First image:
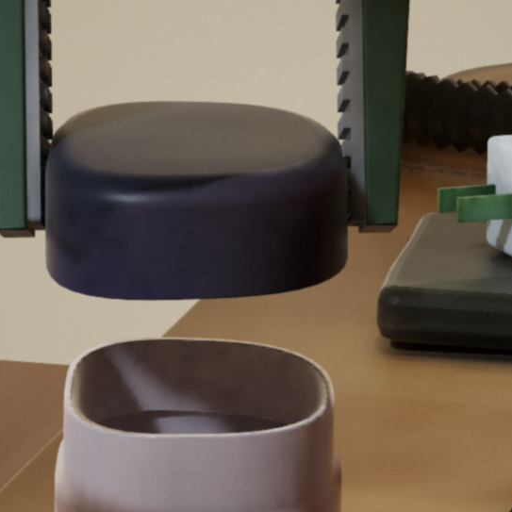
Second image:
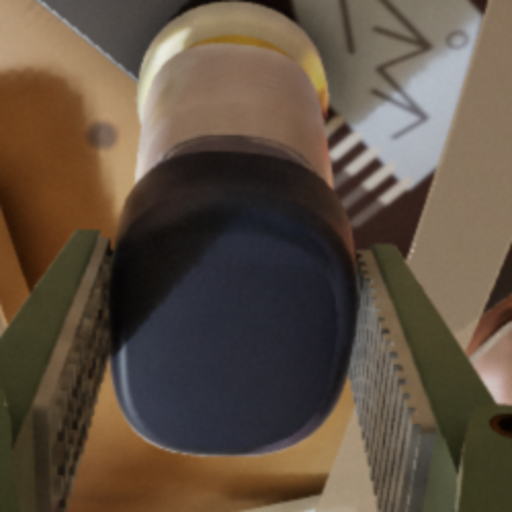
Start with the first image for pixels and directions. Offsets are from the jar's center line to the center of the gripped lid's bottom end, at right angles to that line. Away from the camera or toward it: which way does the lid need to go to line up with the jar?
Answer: toward

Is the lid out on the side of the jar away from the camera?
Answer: Yes

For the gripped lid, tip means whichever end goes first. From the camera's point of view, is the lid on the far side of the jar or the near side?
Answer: The far side
